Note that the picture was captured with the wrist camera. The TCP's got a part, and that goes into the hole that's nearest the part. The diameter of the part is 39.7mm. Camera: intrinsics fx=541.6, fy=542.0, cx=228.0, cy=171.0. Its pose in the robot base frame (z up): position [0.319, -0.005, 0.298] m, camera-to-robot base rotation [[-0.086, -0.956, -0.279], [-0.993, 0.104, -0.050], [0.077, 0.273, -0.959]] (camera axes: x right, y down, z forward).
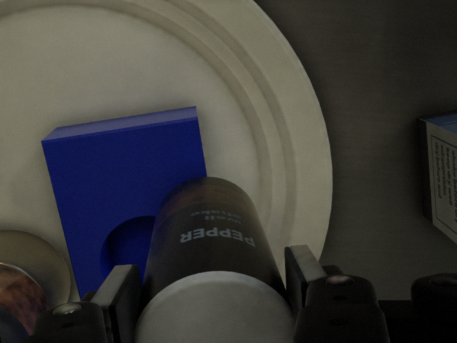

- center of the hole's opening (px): (149, 261)
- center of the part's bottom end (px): (207, 226)
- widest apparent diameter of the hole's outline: 99 px
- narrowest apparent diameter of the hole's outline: 89 px
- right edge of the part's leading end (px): (258, 227)
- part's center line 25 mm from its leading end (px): (209, 251)
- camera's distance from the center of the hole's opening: 24.0 cm
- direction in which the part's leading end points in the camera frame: [-0.07, -0.25, 0.97]
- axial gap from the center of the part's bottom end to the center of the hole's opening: 22 mm
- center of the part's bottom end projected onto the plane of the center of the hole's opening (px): (204, 206)
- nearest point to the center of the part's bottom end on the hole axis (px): (145, 286)
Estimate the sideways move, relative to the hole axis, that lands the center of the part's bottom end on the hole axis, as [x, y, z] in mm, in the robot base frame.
[-22.3, 26.4, 0.0]
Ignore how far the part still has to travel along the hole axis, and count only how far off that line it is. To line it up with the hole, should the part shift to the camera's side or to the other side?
the other side
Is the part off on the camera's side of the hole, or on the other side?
the camera's side
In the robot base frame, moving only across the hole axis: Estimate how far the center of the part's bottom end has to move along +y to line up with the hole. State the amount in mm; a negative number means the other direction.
26
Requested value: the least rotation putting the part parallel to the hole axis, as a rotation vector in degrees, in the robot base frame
[0, -2, 0]
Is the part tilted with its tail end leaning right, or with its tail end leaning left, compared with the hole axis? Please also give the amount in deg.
0.7° left
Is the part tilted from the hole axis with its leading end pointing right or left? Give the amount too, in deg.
0.7° right
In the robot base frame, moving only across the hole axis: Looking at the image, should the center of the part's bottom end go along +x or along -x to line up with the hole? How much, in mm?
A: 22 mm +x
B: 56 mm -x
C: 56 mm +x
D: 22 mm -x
D
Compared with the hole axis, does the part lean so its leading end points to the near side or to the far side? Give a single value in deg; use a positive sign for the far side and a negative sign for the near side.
1.6
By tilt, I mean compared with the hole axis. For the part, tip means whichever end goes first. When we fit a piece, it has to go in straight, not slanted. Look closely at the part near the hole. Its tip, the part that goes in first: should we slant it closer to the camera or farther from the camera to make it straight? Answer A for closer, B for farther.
A
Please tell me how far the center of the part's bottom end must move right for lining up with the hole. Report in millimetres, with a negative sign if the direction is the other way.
-23
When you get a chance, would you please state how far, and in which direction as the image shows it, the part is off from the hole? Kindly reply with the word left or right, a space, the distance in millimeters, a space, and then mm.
right 23 mm
